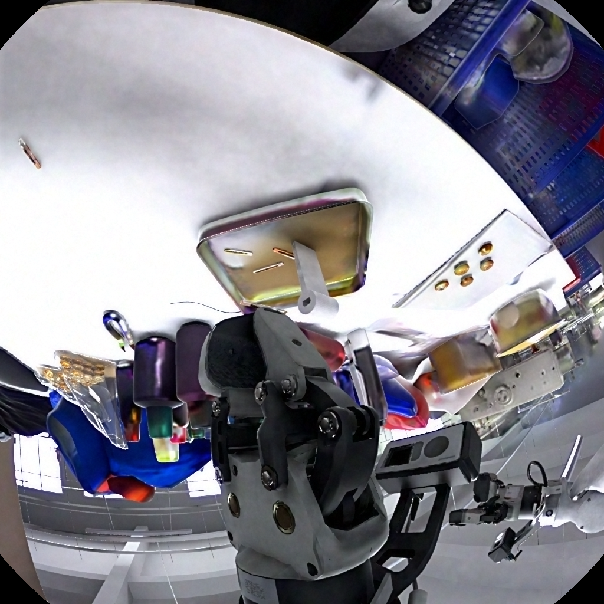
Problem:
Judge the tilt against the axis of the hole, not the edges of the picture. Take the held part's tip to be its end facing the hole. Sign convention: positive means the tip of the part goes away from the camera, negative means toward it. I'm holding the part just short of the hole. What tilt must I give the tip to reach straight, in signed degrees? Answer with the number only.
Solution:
6

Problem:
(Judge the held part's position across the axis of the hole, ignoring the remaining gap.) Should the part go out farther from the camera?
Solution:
Yes

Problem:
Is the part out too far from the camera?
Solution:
No

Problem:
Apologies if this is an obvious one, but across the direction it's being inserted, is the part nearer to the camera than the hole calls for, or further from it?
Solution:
nearer

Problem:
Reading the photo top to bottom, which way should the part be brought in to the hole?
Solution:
Toward the top

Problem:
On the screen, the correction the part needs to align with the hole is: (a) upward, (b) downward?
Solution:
(a) upward
